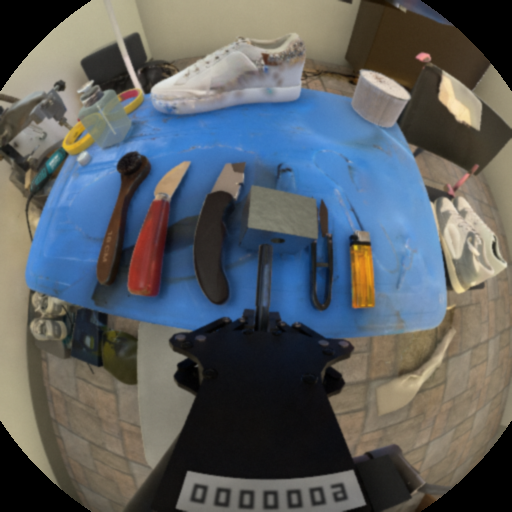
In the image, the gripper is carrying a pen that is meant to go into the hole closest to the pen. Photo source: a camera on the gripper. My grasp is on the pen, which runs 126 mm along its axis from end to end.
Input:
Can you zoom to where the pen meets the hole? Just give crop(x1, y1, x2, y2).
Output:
crop(210, 210, 310, 310)
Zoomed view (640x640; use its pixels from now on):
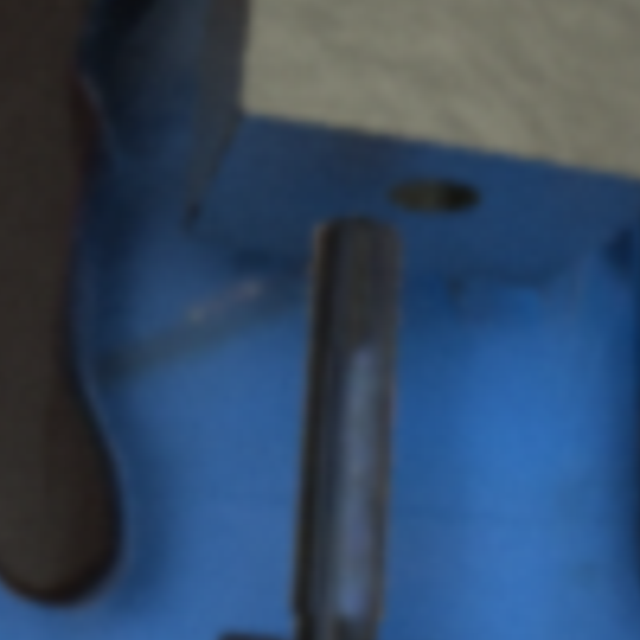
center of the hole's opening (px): (434, 197)
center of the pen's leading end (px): (358, 225)
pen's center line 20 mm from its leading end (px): (348, 379)
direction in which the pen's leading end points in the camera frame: [0.08, -0.96, 0.28]
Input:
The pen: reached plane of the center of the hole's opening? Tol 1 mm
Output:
no
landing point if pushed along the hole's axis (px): (361, 185)
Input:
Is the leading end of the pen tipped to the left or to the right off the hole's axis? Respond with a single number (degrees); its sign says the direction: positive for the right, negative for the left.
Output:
0
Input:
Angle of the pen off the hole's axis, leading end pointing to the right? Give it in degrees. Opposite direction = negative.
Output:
0
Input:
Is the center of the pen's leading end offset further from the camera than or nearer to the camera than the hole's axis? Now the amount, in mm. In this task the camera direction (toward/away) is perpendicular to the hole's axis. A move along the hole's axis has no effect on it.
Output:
Unclear from this view: somewhere between 10 mm nearer and 0 mm. I'd look again from closer, or from another side.
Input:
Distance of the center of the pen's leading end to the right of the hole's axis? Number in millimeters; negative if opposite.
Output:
-9
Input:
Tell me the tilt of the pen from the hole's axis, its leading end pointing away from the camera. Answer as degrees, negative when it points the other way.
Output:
0
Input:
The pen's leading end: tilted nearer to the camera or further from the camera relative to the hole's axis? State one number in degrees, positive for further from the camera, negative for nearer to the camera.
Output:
0
